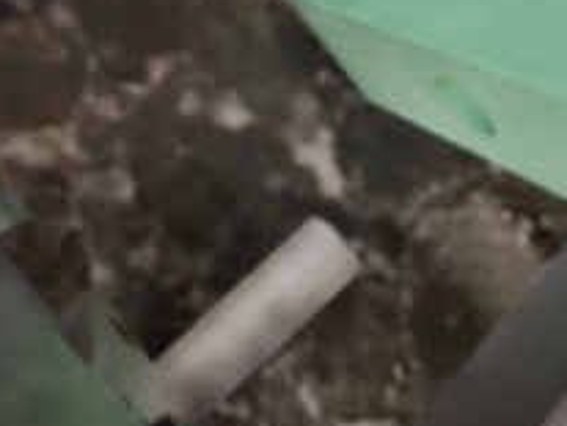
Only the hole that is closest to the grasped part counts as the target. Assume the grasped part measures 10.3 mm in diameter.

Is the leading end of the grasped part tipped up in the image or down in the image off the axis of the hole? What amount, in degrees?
down, 1 degree
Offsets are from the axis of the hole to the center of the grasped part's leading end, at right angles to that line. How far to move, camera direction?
11.7 mm toward the camera.
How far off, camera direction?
11.7 mm too far from the camera.
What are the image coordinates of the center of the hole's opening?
(464, 106)
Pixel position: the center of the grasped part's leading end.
(340, 240)
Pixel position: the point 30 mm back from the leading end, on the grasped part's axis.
(186, 382)
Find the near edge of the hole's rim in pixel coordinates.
(472, 98)
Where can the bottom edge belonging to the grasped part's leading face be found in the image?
(364, 267)
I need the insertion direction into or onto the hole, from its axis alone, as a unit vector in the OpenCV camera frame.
[0.73, -0.68, 0.09]
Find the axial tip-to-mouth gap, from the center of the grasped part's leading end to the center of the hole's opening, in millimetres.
24.1 mm
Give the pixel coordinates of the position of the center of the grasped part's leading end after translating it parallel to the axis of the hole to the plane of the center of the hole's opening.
(457, 127)
